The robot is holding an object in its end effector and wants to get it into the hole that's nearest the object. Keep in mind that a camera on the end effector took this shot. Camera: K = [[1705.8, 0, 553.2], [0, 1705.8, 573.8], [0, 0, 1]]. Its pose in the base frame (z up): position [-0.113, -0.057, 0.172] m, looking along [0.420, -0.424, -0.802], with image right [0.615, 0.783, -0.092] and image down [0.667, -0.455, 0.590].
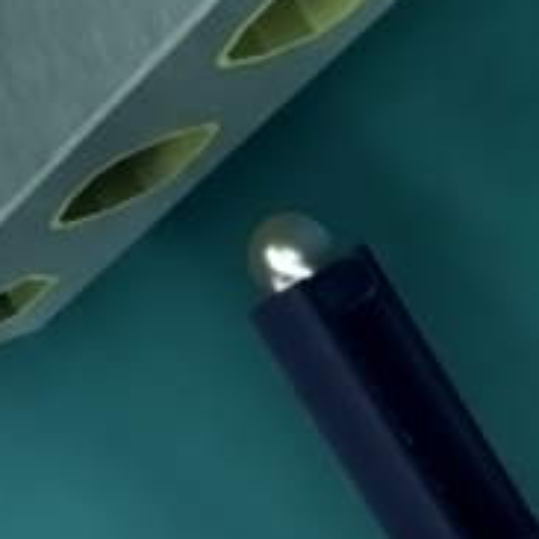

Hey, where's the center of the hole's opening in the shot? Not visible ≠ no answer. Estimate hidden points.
[134, 175]
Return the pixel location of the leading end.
[268, 218]
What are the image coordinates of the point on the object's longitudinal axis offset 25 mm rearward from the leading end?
[424, 469]
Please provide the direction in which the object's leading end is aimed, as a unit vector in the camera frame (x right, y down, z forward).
[-0.52, -0.84, -0.19]
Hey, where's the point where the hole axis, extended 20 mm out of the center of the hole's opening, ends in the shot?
[267, 381]
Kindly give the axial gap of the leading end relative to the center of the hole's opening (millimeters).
8 mm
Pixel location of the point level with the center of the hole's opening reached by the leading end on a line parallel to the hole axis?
[214, 134]
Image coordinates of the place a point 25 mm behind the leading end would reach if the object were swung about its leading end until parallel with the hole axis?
[428, 468]
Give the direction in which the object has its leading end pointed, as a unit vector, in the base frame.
[-0.95, 0.05, -0.30]
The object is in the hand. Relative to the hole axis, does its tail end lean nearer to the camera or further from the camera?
further
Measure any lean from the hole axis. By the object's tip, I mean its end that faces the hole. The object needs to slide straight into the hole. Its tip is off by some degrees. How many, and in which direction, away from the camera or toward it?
6 degrees, toward the camera.
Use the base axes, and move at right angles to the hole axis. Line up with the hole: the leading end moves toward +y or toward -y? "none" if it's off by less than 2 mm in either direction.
-y
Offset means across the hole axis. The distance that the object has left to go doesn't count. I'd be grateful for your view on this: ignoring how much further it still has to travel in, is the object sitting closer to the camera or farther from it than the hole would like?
farther
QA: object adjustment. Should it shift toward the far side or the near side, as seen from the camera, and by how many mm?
Near side, 2 mm
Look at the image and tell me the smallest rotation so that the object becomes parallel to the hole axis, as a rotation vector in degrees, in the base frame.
[-1, -5, 3]
